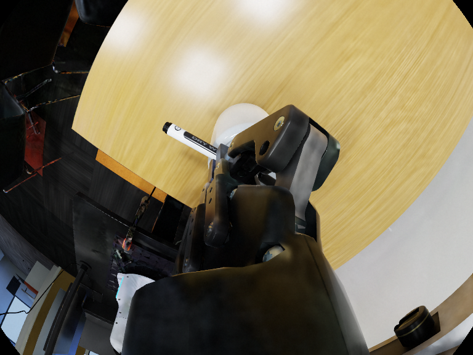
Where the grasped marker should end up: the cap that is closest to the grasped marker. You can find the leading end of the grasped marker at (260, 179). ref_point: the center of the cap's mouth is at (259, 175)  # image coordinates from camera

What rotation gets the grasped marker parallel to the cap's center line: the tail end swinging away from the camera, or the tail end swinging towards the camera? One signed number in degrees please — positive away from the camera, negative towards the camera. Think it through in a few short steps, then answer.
If it were straight, the grasped marker would be seen about 67° from end-on
It's seen about 74° from end-on
Its tail end leans 74 - 67 = 7° away from the camera, so its leading end points towards the camera
So: -7
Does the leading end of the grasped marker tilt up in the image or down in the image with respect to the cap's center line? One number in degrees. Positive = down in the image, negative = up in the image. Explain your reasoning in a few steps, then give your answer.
Leading end at (260, 179)
50 mm back along its center line: (210, 151)
If it were straight, that would be at (211, 150)
The difference has a component of 1.9 px down in the image
At about 1.21 px/mm, that's 1.9 / 1.21 = 1.6 mm
Its tail end leans asin(1.6 / 50) = 2° that way, so its leading end points up in the image
So: -2
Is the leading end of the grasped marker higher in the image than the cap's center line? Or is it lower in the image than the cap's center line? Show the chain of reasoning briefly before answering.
Leading end at (260, 179), cap at (259, 175)
Gap along the axis ≈ 0.0 mm
Pushed straight in, it lands at (260, 179)
Its miss has a component of 3.3 px down in the image
Scale that way ≈ 1.11 px/mm
Offset = 3.3 / 1.11 = 3.0 mm
So: Lower
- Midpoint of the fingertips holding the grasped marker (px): (226, 158)
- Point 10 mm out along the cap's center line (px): (250, 169)
